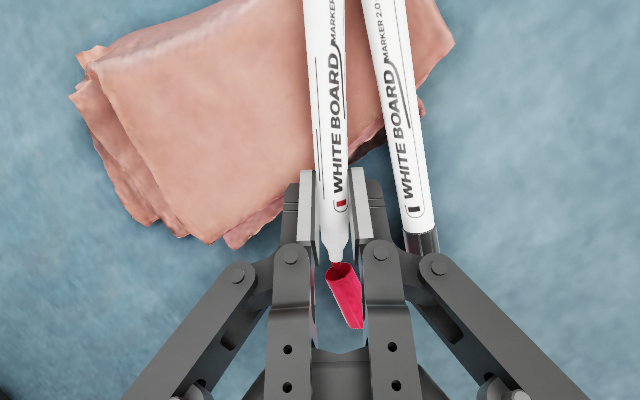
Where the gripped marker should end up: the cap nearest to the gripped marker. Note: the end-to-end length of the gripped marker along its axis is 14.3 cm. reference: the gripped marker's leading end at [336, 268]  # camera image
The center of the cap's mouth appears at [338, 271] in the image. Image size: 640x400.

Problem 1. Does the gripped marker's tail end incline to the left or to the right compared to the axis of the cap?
right
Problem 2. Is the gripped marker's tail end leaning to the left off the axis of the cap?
no
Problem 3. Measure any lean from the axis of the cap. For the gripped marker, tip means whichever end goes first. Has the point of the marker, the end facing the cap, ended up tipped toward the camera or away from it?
Away from it
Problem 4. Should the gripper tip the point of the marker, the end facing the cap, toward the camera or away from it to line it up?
Toward the camera
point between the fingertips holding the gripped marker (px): [333, 193]
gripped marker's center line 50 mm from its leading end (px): [331, 172]
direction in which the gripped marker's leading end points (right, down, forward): [0.06, 0.92, 0.38]
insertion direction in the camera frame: [0.41, 0.85, 0.33]
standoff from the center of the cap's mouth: 1.7 mm
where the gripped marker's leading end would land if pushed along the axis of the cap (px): [337, 271]
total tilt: 20 deg
